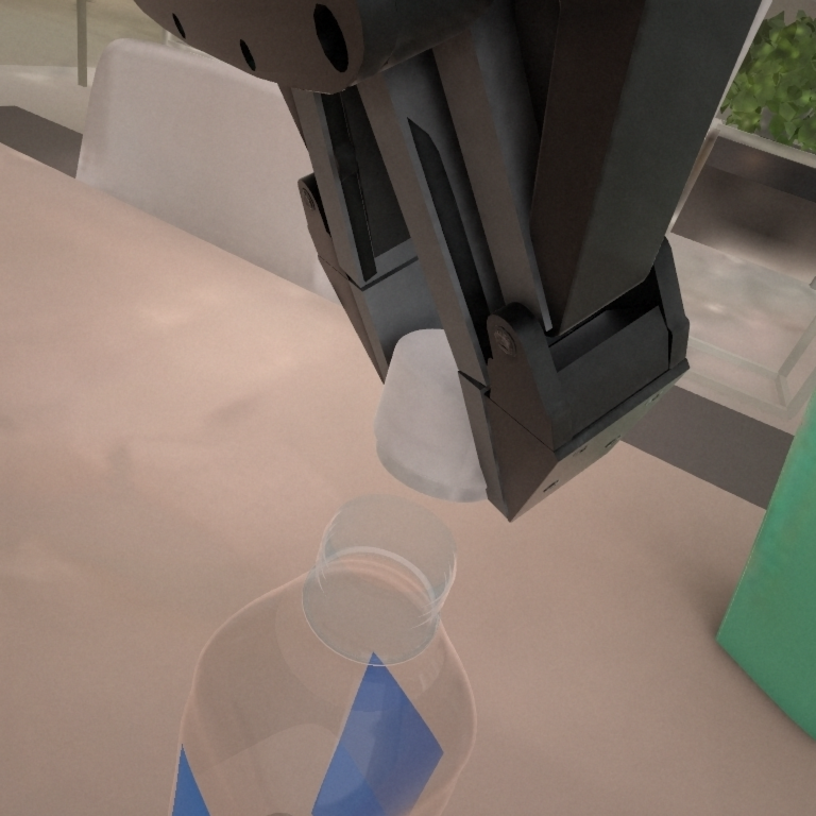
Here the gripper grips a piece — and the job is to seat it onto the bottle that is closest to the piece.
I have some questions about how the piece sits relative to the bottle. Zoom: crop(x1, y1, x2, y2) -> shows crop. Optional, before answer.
crop(280, 350, 600, 670)
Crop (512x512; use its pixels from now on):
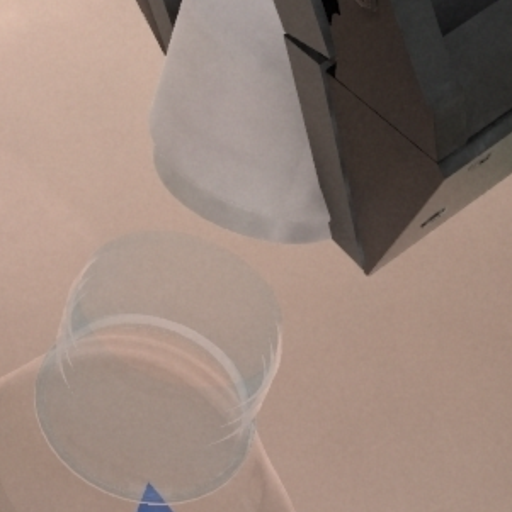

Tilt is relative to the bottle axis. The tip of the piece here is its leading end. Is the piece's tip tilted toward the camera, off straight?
Yes.

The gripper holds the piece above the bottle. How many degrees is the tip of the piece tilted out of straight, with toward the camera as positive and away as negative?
+5°

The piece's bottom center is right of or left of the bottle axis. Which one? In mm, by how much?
Right, 3.2 mm

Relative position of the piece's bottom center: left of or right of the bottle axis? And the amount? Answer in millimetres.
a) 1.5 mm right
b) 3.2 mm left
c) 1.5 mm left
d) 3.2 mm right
d

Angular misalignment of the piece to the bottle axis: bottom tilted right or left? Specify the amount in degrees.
Right, 2°

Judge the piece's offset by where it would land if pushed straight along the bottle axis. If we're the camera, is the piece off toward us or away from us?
away from us

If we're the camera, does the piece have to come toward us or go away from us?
toward us

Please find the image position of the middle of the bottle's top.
(178, 314)

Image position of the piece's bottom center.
(256, 177)

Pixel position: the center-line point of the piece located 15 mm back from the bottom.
(288, 82)

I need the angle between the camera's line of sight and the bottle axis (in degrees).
46°

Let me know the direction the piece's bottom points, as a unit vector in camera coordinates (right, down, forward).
[-0.25, 0.85, 0.46]

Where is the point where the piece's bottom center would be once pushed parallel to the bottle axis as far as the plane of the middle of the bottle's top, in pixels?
(241, 217)
